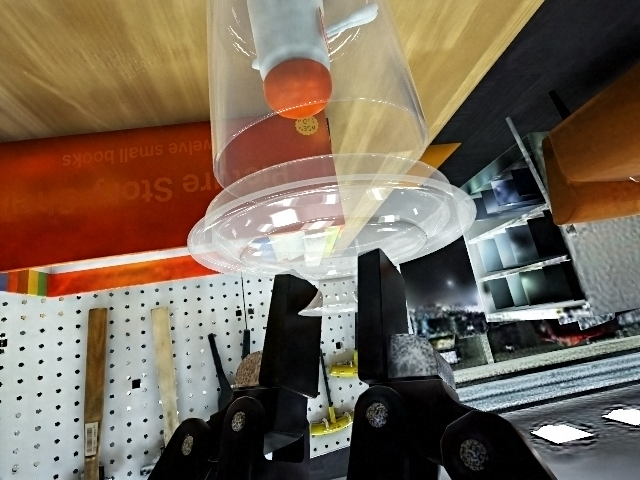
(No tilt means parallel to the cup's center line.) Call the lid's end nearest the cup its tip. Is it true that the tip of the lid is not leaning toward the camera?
Yes

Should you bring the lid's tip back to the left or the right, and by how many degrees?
The left, 2.4°

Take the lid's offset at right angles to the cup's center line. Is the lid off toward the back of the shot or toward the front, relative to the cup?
Toward the front

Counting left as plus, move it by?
-1 mm

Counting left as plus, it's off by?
1 mm
